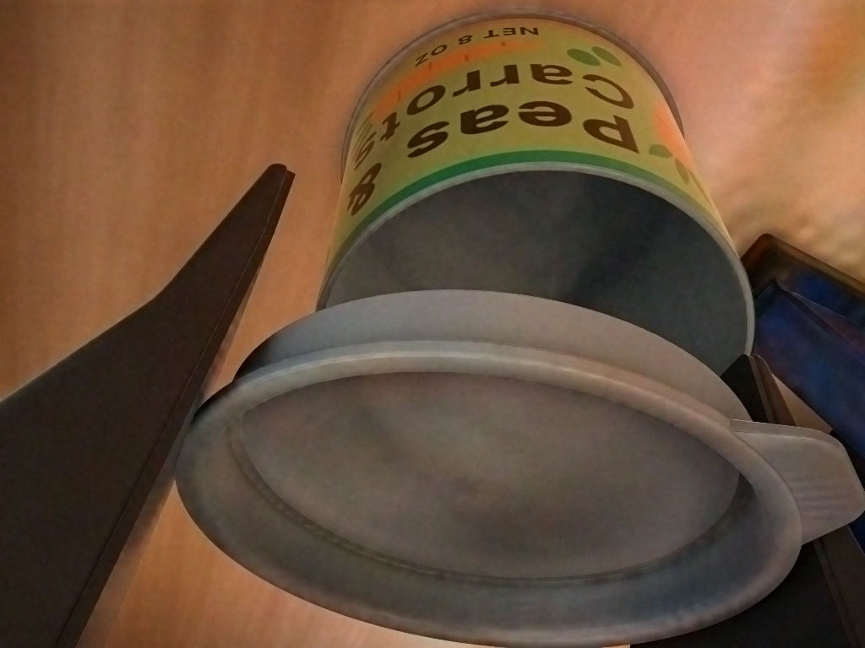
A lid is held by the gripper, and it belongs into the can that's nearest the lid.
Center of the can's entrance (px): x=530, y=359
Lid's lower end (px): x=483, y=461
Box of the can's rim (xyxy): [320, 170, 745, 497]
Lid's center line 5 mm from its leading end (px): x=479, y=501
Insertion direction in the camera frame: [0.02, -0.62, 0.78]
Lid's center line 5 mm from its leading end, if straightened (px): x=484, y=495
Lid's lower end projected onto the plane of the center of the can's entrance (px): x=478, y=317
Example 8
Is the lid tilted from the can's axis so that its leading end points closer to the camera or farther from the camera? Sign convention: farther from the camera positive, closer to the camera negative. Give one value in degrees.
-12
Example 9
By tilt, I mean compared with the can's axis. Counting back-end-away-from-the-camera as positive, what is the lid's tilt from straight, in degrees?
12 degrees
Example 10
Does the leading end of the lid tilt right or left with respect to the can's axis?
Right
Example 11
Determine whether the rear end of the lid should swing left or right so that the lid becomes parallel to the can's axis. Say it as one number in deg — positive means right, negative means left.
8
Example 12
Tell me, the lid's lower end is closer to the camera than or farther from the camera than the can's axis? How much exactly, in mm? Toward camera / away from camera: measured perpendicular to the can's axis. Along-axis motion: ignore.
8.4 mm closer
